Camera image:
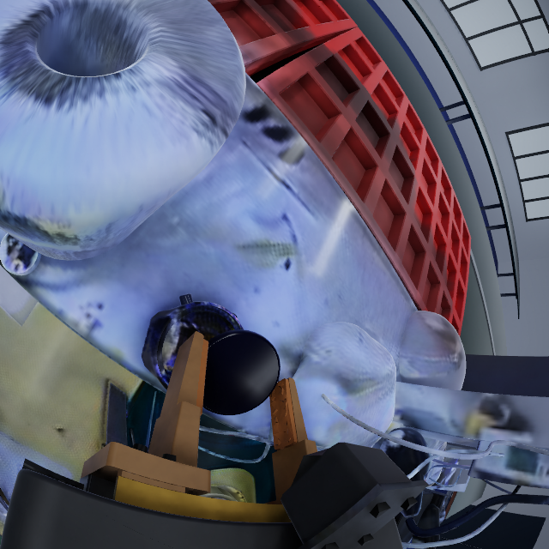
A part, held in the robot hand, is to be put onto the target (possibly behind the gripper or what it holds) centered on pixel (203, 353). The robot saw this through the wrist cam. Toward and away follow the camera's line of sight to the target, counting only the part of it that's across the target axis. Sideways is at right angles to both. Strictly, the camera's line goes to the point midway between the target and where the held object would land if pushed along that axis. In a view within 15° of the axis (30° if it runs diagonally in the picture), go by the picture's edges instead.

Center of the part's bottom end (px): (235, 374)
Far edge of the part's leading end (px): (271, 389)
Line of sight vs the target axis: 25.9 deg
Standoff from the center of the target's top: 8 mm
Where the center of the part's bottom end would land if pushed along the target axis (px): (227, 370)
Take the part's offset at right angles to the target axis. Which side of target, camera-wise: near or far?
Far.
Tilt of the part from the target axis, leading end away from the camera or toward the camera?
Away
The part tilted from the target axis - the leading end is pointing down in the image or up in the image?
Up
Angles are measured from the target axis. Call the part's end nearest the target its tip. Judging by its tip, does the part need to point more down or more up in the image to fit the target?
down
